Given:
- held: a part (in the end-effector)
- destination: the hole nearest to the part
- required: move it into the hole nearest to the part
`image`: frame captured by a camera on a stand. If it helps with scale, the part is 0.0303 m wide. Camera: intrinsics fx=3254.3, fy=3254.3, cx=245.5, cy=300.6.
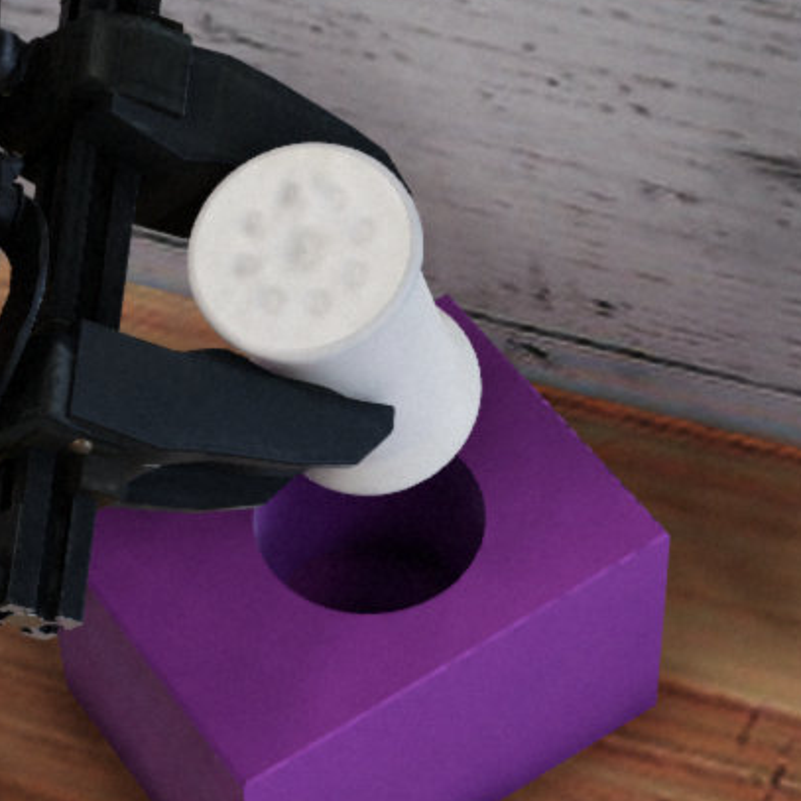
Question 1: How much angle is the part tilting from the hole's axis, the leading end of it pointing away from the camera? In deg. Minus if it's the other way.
15

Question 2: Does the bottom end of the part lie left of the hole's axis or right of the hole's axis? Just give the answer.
right

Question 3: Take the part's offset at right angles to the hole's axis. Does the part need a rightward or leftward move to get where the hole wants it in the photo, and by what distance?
Leftward, 1 mm

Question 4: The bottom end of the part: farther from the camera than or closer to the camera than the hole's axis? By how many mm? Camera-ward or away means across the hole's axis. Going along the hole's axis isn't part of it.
farther, 10 mm

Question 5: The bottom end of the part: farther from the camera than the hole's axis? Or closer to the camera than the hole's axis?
farther

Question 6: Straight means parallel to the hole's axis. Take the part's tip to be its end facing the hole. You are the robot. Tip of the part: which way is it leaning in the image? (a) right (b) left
a
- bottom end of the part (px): (375, 396)
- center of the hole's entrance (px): (369, 516)
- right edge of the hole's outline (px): (485, 512)
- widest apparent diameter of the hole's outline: 232 px
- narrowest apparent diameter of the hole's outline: 189 px
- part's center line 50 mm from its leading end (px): (303, 249)
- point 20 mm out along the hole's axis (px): (365, 432)
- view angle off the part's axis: 24°
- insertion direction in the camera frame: [0.05, 0.63, 0.78]
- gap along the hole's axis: 15 mm
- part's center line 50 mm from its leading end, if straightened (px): (366, 159)
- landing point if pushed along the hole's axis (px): (377, 462)
